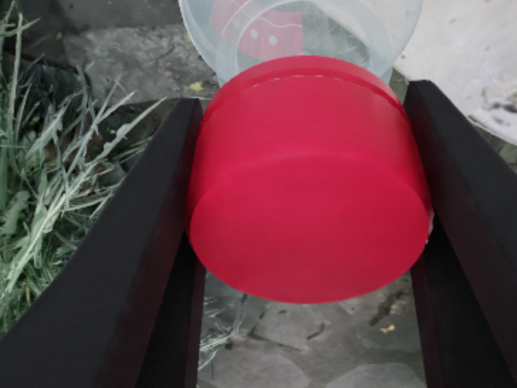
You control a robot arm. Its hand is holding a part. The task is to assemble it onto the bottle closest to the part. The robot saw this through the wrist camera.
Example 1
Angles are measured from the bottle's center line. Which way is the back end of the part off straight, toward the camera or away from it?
Away from the camera, by 3.8°.
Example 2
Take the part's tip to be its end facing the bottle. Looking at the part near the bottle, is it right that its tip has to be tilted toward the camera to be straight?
No
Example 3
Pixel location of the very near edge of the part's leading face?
[299, 54]
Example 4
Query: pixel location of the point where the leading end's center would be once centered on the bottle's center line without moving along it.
[306, 137]
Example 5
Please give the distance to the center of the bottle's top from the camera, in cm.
8.1 cm
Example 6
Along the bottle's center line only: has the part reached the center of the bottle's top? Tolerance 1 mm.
no
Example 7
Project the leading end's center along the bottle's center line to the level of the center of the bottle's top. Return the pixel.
[302, 123]
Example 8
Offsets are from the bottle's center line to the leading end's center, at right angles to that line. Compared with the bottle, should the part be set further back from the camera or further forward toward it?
Further forward
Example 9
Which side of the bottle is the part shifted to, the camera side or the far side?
The far side, 0.8 mm.
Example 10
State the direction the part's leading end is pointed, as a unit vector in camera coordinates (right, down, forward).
[0.02, -0.58, 0.81]
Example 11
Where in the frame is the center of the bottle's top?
[305, 119]
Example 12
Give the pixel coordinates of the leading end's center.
[303, 142]
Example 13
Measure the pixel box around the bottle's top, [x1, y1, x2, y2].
[228, 50, 384, 176]
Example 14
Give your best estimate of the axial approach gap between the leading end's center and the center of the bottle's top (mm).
4.8 mm
